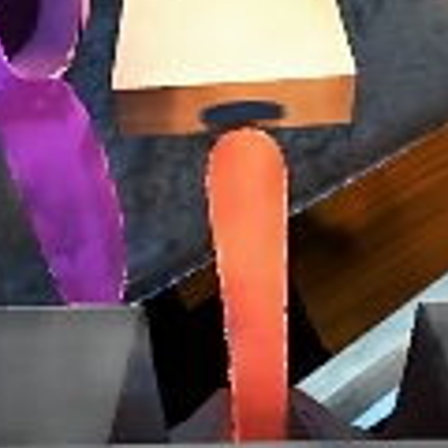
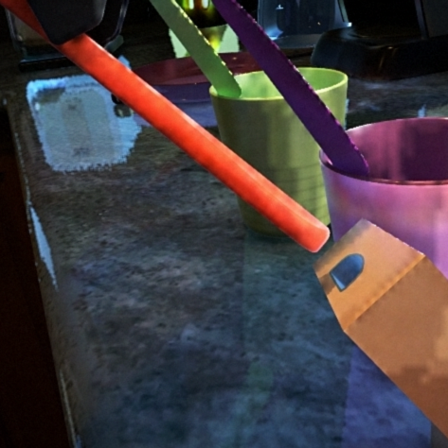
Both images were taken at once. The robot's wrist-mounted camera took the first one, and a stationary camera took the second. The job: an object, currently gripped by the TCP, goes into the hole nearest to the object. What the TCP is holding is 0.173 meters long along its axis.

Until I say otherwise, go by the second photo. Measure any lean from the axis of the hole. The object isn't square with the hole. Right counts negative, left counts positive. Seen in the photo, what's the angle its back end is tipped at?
8°

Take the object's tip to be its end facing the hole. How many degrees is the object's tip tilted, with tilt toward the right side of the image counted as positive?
8°
